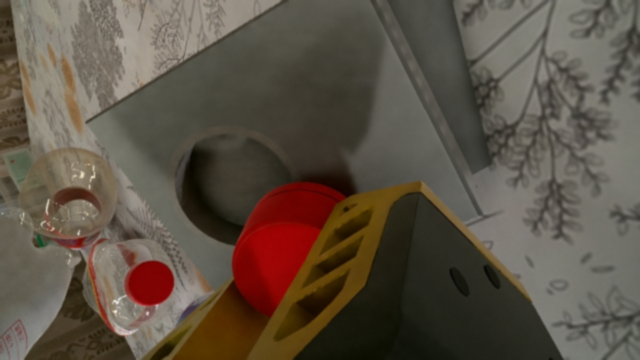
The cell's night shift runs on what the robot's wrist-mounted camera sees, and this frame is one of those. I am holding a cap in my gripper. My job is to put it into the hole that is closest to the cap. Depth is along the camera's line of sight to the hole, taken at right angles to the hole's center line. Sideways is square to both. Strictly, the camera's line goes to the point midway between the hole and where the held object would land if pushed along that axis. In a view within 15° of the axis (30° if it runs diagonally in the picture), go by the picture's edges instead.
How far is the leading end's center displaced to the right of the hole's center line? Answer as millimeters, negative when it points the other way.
21
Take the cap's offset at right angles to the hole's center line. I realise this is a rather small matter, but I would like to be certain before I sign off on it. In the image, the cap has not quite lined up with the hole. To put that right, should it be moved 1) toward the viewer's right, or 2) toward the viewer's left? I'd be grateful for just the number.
2
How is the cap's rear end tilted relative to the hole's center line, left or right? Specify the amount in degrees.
0°
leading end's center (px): [308, 235]
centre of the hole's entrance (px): [235, 193]
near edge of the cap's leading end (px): [332, 187]
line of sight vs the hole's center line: 33°
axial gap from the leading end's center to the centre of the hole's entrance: 4 mm
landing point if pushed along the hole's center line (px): [311, 226]
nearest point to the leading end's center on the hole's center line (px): [231, 200]
